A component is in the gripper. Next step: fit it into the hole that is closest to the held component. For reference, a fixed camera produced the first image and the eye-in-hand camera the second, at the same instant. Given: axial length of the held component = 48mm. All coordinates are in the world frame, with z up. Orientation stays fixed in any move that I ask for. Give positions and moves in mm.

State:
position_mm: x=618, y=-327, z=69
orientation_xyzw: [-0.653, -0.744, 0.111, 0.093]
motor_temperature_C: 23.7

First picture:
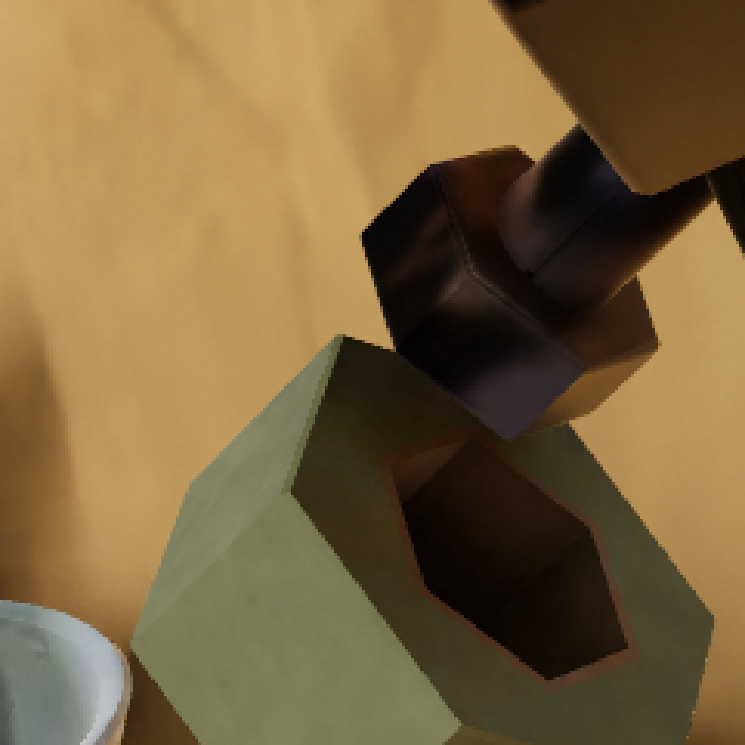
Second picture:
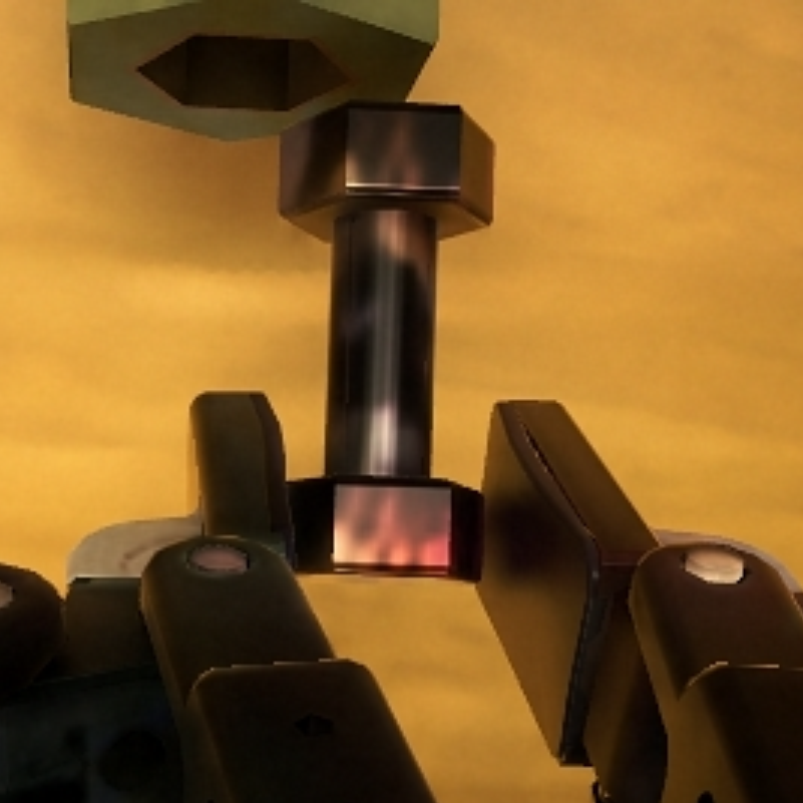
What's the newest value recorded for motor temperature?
23.7 C
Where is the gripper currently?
x=618, y=-327, z=69
